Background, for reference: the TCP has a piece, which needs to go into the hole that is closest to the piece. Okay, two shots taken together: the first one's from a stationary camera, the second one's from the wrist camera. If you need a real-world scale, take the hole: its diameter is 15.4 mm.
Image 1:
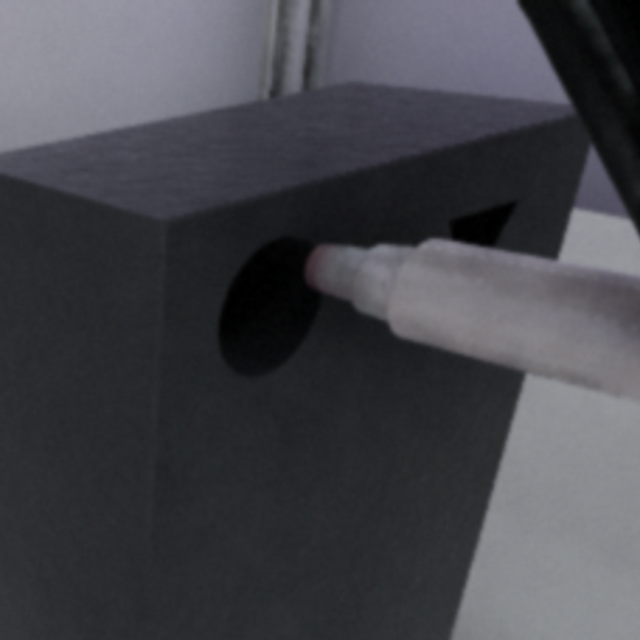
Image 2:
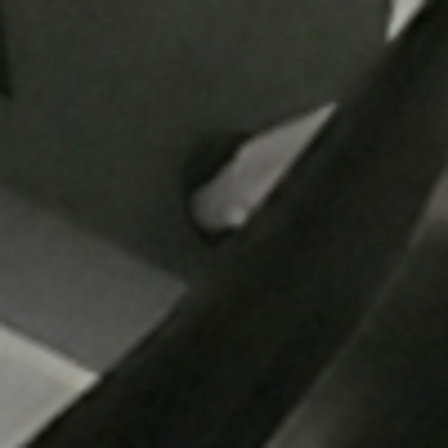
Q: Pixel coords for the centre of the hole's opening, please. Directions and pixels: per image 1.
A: (271, 309)

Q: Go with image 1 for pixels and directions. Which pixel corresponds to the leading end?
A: (311, 264)

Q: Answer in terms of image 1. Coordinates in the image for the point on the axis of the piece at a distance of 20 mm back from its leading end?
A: (491, 305)

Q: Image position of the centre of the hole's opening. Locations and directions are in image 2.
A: (237, 195)

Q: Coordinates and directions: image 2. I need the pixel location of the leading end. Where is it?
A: (204, 210)

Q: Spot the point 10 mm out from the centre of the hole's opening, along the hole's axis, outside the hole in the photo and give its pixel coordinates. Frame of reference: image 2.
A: (293, 174)

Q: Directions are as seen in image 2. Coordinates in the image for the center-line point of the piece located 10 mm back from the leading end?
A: (256, 189)

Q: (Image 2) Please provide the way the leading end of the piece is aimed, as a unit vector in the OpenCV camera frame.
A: [-0.55, 0.29, 0.78]

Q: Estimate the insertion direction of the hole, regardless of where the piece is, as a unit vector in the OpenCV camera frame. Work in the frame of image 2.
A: [-0.60, 0.29, 0.74]

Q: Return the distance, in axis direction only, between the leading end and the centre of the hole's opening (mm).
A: 1.0

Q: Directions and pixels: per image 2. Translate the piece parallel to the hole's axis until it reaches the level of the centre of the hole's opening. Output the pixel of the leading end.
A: (199, 212)

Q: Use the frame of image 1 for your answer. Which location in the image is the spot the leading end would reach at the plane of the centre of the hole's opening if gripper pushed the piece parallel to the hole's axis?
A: (303, 262)

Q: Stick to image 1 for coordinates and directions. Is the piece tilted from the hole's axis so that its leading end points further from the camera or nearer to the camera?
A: nearer

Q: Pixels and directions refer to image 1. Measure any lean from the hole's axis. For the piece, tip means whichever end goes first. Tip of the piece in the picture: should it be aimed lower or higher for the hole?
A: higher

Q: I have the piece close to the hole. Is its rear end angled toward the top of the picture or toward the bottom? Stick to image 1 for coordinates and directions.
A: Top

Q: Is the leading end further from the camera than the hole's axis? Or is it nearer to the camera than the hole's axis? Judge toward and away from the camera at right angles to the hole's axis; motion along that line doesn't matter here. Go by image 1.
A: further

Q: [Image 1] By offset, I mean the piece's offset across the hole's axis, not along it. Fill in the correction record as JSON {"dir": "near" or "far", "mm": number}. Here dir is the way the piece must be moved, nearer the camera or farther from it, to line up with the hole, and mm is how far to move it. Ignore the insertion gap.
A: {"dir": "near", "mm": 2.0}
